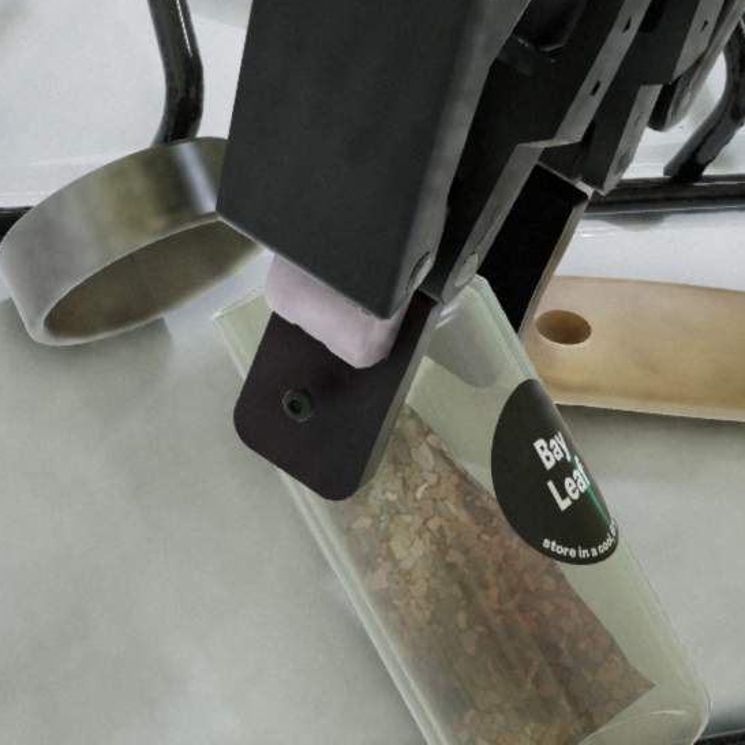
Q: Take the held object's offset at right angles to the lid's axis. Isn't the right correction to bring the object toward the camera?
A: No
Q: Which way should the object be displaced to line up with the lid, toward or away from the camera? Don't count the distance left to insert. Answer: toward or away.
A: away
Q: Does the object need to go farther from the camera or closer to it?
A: Farther from the camera, by 11.1 mm.
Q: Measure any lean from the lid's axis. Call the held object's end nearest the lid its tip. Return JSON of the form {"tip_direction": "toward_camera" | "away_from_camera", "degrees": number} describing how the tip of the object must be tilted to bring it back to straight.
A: {"tip_direction": "away_from_camera", "degrees": 17}
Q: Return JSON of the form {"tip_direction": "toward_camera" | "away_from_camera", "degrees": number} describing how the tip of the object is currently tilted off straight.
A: {"tip_direction": "toward_camera", "degrees": 17}
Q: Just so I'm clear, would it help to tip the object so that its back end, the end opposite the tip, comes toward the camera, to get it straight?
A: Yes
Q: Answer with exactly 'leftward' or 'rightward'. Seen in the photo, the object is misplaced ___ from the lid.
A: rightward
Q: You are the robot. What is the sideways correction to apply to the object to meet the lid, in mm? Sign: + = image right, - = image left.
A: -24.2 mm
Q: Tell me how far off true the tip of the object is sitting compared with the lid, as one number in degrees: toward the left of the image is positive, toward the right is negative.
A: 3°
